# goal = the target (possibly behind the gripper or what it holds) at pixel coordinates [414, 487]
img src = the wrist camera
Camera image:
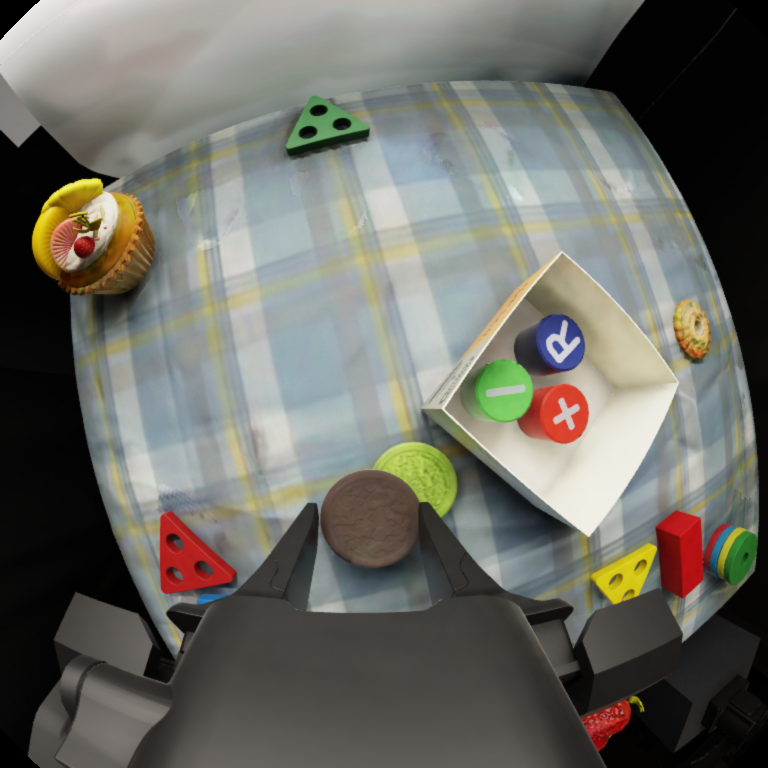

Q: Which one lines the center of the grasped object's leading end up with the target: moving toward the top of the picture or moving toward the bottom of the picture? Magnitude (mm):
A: up, 10.2 mm

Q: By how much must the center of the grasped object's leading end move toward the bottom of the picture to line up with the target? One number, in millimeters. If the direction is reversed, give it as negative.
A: -10.2

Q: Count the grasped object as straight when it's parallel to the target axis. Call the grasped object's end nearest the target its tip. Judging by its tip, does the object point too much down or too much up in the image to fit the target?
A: down

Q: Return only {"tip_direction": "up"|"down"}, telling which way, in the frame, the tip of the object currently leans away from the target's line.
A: {"tip_direction": "down"}

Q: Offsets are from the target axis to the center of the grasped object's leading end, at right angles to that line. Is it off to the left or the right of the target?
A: left

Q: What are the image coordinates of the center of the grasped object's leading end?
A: [371, 517]

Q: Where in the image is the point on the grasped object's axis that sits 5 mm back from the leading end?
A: [371, 519]

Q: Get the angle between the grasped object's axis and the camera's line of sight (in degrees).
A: 10.0°

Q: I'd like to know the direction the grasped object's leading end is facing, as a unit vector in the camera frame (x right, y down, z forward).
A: [-0.04, 0.20, 0.98]

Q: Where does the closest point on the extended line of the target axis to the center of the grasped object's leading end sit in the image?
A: [419, 495]

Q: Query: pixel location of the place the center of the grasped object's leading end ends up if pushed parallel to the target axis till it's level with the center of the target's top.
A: [371, 507]
